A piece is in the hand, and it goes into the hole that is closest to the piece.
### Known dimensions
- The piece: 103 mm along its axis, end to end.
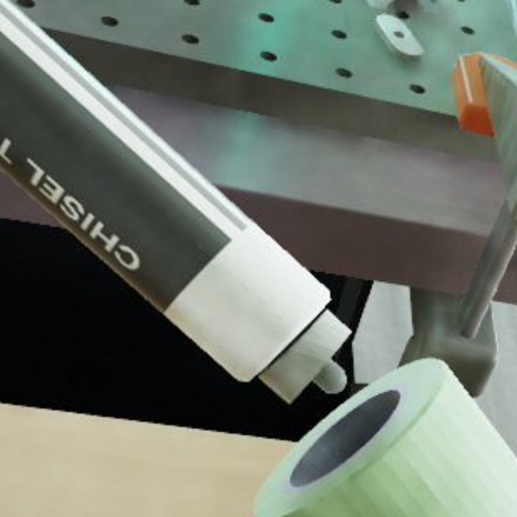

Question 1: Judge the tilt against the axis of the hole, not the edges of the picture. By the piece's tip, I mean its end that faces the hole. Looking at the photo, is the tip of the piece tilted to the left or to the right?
To the right.
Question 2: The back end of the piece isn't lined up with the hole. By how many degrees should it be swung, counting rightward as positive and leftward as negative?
+9°
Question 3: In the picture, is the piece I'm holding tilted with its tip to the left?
No
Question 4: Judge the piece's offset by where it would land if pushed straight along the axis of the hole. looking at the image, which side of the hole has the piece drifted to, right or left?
right
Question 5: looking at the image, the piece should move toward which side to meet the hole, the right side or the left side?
the left side
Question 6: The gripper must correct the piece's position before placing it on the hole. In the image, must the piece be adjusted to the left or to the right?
To the left
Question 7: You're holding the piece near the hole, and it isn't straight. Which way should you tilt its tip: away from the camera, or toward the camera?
away
